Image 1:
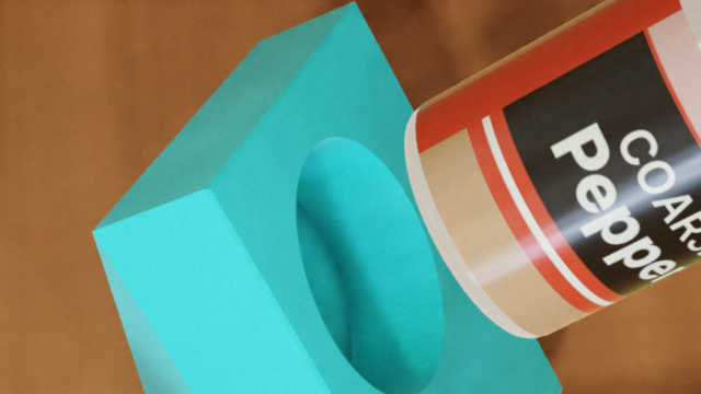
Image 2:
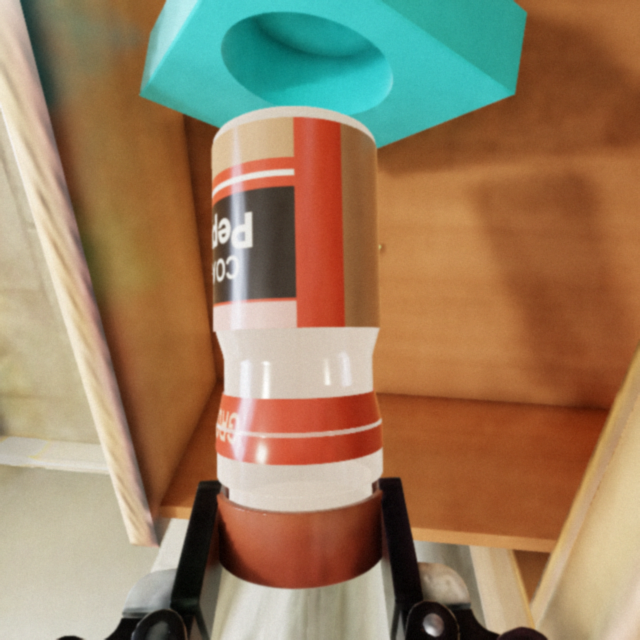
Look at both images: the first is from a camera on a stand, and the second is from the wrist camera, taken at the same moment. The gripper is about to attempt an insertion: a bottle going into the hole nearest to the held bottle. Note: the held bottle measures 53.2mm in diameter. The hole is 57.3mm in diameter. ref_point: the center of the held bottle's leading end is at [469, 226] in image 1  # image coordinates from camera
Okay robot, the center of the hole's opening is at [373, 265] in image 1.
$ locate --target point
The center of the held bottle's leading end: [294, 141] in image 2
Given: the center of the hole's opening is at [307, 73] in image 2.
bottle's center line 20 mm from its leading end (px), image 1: [553, 182]
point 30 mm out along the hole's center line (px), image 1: [497, 224]
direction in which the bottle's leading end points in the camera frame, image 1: [-0.81, 0.45, 0.37]
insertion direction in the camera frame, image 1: [-0.83, 0.30, 0.47]
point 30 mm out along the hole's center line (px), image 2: [292, 160]
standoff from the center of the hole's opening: 0.0248 m
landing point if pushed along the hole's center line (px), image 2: [306, 68]
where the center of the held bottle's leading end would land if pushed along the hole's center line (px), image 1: [367, 260]
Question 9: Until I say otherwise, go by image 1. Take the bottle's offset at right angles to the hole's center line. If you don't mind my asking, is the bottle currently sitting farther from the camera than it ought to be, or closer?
closer
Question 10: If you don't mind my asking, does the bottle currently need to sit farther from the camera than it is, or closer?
farther
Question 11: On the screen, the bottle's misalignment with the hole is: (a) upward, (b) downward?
(a) upward
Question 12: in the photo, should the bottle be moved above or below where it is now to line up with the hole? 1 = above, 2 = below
2
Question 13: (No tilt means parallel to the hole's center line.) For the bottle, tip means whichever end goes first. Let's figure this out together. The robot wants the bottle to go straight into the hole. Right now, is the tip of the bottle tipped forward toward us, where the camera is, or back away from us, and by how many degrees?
Forward toward us, 5.5 degrees.
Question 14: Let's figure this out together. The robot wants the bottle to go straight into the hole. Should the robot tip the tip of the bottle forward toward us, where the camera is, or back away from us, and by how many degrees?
Back away from us, 5.5 degrees.
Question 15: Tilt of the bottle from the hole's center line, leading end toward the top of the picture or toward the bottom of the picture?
down
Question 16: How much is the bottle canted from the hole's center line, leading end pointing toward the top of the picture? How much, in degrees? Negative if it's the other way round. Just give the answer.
-8.8
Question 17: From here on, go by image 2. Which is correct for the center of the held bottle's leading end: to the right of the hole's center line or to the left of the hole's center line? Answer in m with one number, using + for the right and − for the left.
-0.0003
